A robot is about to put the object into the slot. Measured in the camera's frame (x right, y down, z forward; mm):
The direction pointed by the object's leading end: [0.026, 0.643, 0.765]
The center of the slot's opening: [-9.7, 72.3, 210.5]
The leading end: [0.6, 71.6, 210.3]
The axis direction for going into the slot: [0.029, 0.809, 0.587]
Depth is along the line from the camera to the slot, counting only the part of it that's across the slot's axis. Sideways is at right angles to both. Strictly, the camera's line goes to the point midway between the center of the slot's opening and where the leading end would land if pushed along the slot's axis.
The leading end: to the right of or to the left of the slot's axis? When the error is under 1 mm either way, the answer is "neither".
Right

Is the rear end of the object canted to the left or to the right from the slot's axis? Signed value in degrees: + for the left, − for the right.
1

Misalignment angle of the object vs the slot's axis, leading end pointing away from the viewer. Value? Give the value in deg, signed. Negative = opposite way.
14
